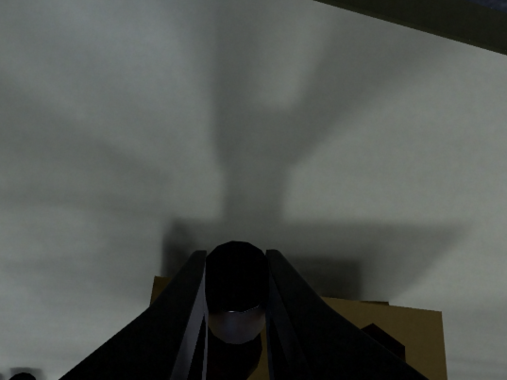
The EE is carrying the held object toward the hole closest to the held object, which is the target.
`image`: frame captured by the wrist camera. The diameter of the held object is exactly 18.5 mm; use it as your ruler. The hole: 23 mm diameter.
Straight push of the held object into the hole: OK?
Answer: No. Swing the held object's tail end 6 degrees to the right and 2 degrees toward the bottom of the picture, pivoting on its leading end. Move the held object 3.4 mm to the left and 9.0 mm toward the bottom of the picture. Then slide it straight in.
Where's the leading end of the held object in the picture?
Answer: (236, 311)
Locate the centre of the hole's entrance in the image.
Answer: (223, 344)
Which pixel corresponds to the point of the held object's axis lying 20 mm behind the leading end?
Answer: (236, 297)
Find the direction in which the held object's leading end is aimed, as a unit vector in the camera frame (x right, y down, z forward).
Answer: [0.01, 0.47, 0.88]
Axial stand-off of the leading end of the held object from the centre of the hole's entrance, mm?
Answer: Unclear from nearly end-on: probably 0 to 10 mm. A look from the side would help.
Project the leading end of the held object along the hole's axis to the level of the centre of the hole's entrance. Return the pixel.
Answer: (235, 312)
